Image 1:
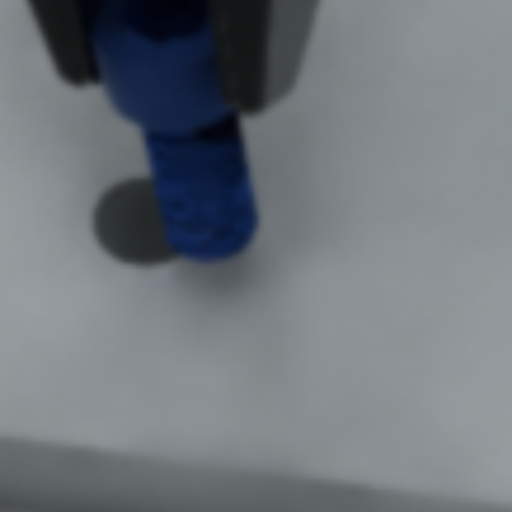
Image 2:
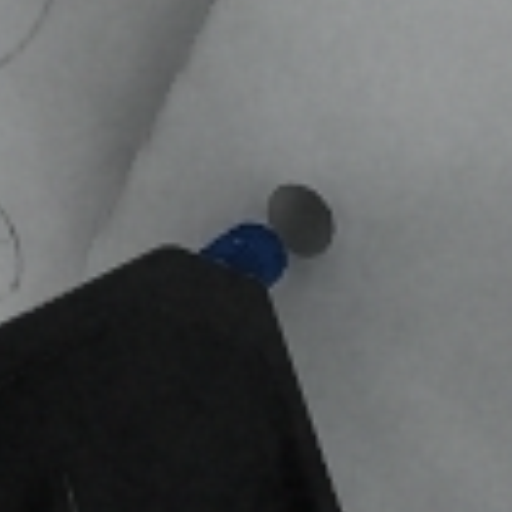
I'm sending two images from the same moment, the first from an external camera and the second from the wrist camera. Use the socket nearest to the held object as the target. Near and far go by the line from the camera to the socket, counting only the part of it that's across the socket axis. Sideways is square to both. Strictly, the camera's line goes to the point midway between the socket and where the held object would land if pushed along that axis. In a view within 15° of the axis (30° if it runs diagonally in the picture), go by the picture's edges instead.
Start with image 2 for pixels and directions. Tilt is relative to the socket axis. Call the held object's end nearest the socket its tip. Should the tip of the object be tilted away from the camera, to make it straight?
No
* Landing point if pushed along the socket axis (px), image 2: [267, 245]
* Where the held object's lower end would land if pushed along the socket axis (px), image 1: [211, 244]
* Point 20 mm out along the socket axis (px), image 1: [148, 88]
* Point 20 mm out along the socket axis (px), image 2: [196, 292]
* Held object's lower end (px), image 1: [212, 228]

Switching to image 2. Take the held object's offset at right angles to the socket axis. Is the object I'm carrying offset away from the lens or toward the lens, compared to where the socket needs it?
It's offset away from the lens.

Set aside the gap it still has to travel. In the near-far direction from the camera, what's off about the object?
It's too far from the camera.
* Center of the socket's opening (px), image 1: [145, 220]
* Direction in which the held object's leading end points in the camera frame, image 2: [0.41, -0.22, 0.88]
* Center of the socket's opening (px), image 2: [299, 220]
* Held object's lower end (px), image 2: [255, 253]
